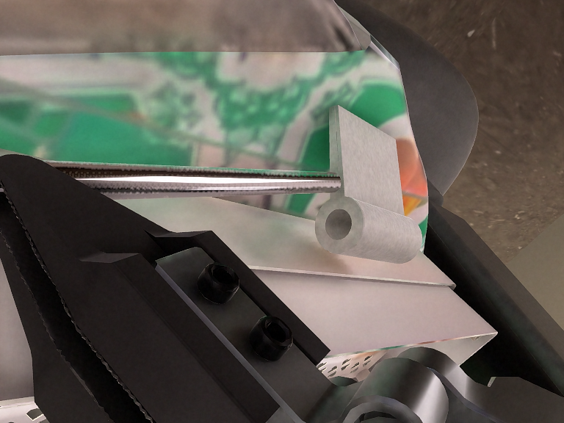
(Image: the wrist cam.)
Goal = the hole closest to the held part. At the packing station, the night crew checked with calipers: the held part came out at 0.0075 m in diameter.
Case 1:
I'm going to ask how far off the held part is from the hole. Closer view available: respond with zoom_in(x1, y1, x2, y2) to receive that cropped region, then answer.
zoom_in(210, 110, 390, 290)
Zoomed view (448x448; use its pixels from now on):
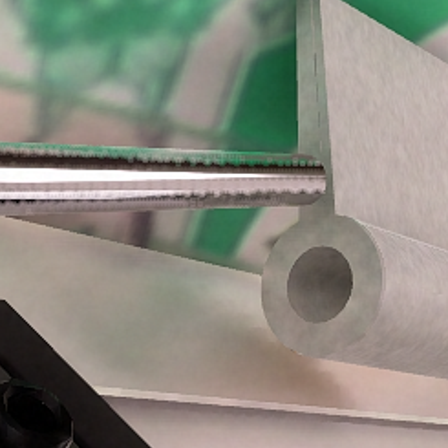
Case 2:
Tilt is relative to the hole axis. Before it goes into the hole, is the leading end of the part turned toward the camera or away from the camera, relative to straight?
away
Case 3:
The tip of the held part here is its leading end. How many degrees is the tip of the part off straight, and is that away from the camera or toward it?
8.1°, away from the camera
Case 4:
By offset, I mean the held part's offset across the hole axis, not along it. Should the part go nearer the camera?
Yes
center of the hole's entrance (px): (319, 284)
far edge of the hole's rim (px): (288, 273)
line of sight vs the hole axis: 34.3°
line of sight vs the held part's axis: 29.3°
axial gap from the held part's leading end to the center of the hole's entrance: 0.36 cm
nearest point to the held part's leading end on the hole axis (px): (305, 280)
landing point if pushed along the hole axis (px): (317, 184)
